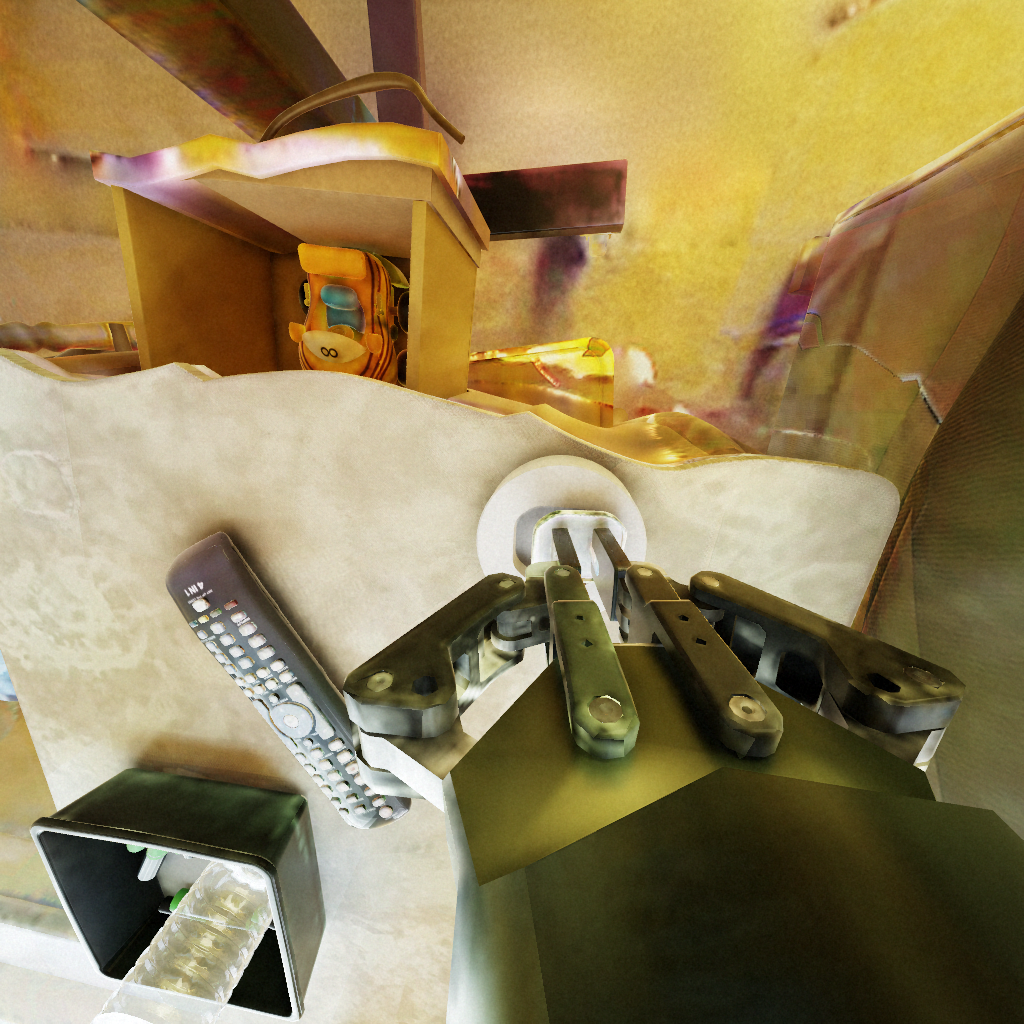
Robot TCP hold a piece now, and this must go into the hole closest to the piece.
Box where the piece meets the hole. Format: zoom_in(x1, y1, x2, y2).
zoom_in(470, 420, 690, 640)
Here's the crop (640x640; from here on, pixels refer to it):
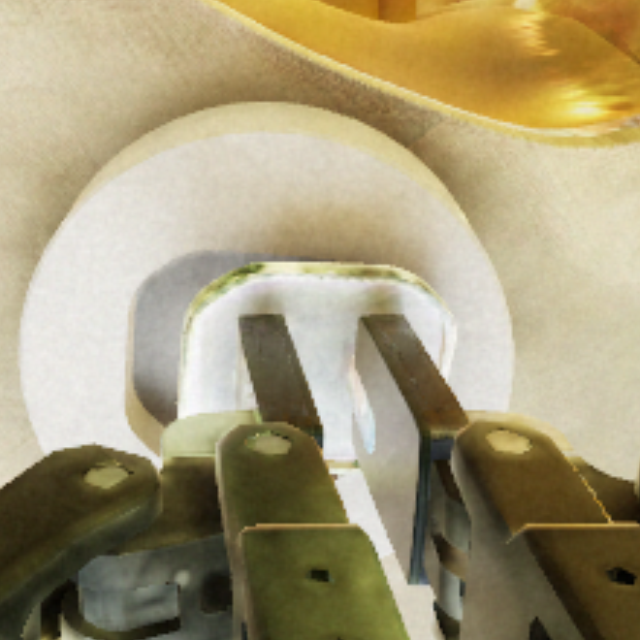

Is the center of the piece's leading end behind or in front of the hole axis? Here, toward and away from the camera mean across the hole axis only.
in front

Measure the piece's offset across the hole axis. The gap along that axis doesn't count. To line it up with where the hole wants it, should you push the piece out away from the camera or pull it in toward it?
Push out

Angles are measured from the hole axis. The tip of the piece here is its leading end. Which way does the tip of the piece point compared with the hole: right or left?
Left

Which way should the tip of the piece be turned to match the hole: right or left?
Right

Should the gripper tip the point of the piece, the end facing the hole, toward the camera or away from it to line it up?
Away from it
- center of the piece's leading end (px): (311, 365)
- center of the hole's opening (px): (259, 370)
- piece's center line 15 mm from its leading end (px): (327, 424)
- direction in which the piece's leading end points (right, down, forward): [-0.01, -0.47, 0.88]
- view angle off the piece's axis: 34°
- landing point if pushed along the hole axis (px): (310, 353)
